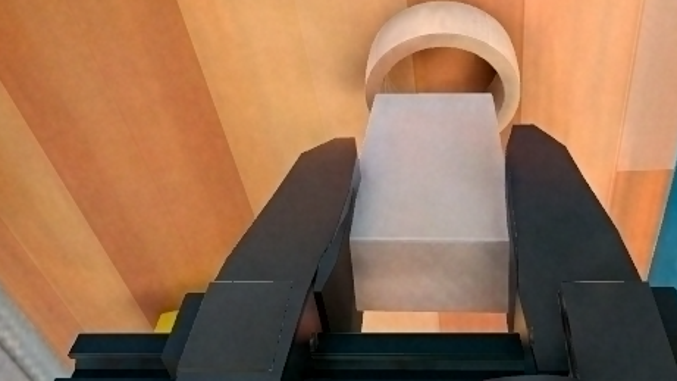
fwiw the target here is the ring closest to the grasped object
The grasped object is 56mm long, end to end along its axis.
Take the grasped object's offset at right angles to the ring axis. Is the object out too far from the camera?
Yes

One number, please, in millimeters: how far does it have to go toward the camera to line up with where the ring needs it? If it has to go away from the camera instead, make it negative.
+7 mm

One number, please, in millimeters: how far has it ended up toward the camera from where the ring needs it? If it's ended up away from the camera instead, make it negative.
-7 mm

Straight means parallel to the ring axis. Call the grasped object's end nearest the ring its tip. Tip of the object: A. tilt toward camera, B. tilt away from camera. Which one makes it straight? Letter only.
A

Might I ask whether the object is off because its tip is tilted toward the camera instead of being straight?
No

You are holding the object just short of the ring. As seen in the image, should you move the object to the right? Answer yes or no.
Yes
